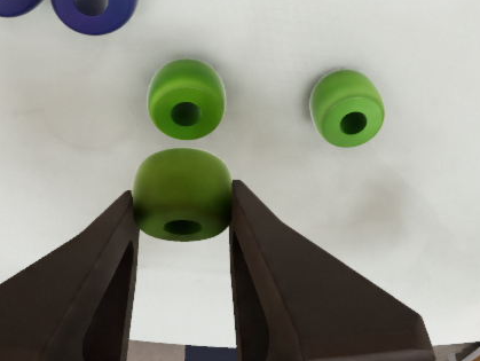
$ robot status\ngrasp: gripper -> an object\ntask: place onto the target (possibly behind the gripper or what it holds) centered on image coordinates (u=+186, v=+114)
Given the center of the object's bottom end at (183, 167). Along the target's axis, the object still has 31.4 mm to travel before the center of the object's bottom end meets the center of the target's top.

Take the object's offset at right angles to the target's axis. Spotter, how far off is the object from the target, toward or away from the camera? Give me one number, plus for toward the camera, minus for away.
+4.4 mm
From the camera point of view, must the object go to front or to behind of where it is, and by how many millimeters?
To behind, 4.4 mm
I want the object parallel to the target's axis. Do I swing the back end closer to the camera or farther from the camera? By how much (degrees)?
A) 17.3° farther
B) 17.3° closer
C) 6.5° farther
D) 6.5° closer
B
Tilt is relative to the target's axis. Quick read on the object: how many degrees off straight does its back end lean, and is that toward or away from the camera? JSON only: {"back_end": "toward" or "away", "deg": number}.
{"back_end": "away", "deg": 17.3}
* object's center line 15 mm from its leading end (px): (182, 216)
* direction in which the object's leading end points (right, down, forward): [0.03, -0.88, 0.48]
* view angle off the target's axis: 36.8°
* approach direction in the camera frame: [0.05, -0.69, 0.72]
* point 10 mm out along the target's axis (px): (185, 132)
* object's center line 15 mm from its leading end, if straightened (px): (181, 207)
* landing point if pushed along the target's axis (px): (185, 104)
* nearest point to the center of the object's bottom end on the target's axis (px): (184, 178)
